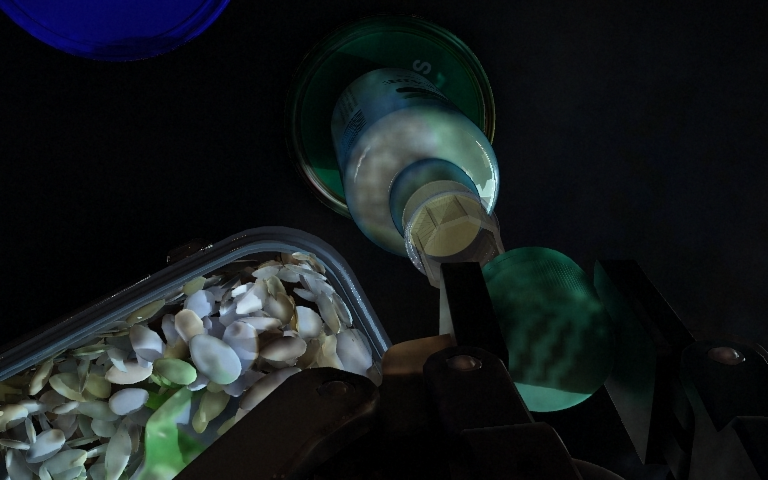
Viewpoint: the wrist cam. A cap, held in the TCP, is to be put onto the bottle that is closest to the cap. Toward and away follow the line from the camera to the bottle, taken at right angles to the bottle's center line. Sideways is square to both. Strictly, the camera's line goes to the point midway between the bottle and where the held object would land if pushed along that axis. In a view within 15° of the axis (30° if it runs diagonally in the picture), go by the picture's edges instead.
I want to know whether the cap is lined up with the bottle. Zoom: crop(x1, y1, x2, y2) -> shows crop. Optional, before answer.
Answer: crop(340, 190, 630, 480)
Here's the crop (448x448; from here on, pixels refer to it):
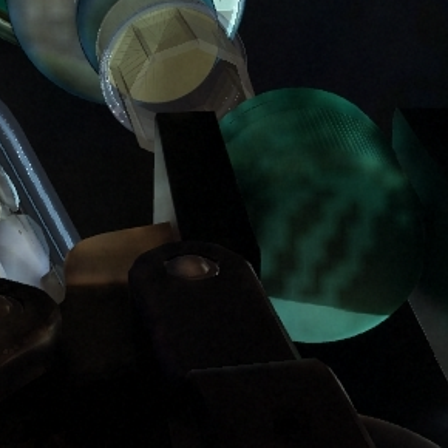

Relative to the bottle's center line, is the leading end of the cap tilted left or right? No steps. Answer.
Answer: right

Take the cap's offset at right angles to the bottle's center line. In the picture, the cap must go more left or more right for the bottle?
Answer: More left

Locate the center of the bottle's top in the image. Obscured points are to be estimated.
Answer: (191,103)

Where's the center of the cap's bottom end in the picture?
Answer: (291,176)

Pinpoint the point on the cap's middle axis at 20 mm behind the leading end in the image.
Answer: (321,250)

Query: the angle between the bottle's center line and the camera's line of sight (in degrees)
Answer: 23°

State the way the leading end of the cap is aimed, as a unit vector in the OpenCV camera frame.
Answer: [-0.03, -0.36, 0.93]

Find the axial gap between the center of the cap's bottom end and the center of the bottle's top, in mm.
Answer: 35 mm

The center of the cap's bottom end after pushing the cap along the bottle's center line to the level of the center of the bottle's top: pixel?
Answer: (231,87)

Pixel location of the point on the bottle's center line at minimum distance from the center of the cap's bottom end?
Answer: (242,194)
